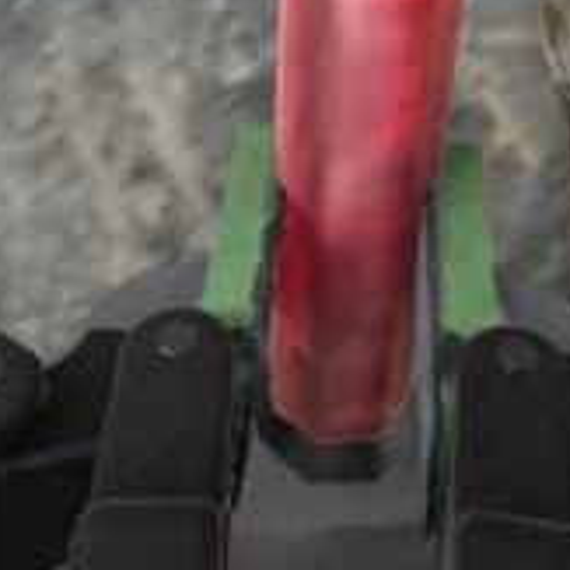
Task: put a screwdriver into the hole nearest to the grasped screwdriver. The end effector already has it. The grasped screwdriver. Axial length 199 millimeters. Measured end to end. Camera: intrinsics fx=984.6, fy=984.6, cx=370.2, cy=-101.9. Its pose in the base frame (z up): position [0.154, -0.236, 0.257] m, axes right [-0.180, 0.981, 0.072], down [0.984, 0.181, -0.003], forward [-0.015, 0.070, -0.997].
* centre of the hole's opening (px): (333, 403)
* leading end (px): (339, 385)
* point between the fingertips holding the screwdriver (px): (353, 198)
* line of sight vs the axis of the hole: 34 degrees
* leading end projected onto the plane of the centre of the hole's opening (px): (319, 457)

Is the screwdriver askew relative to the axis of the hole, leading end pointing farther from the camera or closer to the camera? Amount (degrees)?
2 degrees closer

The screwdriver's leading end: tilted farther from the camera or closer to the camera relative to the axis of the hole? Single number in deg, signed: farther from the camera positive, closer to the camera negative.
-2

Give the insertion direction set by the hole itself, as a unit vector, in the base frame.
[0.86, 0.00, -0.50]

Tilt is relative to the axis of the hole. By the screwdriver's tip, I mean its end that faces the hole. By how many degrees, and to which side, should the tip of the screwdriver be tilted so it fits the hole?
8° to the left

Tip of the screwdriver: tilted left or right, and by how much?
Right by 8°

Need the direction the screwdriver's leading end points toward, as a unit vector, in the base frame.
[0.88, 0.14, -0.45]

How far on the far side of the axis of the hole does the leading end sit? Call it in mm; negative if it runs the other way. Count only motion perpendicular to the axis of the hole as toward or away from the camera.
-10.3

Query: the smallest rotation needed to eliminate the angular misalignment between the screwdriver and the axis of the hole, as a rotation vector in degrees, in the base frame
[-4, 3, -7]
